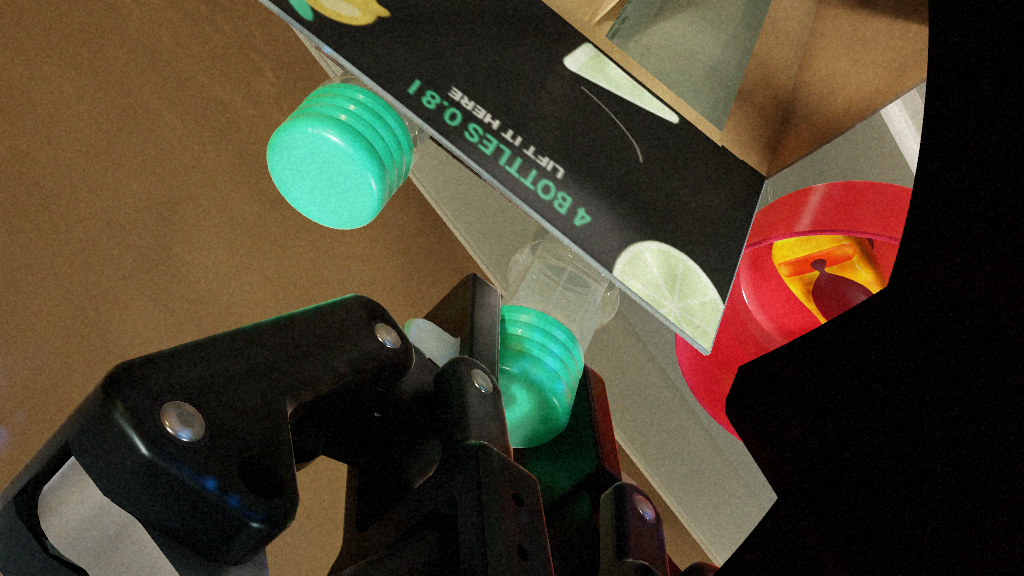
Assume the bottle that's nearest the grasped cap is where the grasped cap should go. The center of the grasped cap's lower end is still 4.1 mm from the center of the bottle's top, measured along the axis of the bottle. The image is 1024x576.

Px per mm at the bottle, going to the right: 4.8
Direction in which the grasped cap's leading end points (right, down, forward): [0.25, -0.68, 0.69]
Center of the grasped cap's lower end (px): (523, 347)
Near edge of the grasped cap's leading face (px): (542, 308)
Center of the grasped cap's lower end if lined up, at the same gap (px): (530, 349)
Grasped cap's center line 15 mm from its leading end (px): (504, 403)

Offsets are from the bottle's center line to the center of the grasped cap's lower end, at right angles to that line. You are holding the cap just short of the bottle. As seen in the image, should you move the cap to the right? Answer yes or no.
Yes

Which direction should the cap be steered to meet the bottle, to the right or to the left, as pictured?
It should be steered to the right.

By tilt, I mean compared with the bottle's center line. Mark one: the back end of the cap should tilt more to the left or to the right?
left
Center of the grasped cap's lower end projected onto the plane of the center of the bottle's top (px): (530, 334)
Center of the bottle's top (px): (537, 336)
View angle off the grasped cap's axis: 50 degrees
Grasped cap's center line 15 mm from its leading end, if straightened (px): (495, 400)
